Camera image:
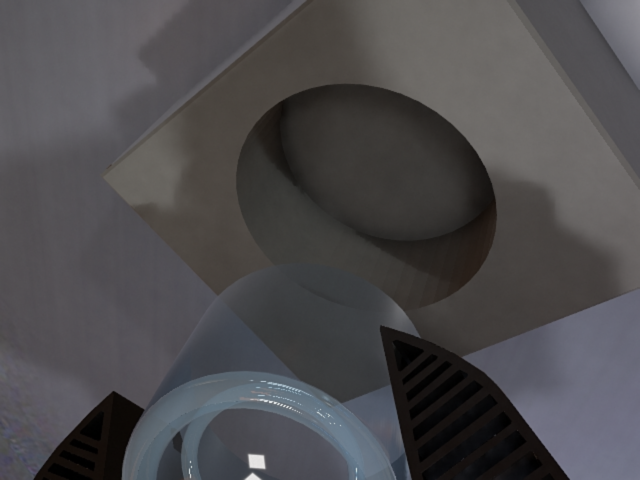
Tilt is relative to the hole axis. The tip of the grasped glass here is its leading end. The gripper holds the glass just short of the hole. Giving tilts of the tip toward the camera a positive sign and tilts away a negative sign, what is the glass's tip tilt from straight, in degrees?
-21°
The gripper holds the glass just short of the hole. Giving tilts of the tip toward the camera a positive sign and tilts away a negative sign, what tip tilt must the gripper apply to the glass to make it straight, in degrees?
+21°
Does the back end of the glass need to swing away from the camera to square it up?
Yes
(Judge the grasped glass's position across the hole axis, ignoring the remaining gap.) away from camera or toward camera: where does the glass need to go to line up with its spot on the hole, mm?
toward camera, 33 mm
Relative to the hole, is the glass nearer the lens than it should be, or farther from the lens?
Farther
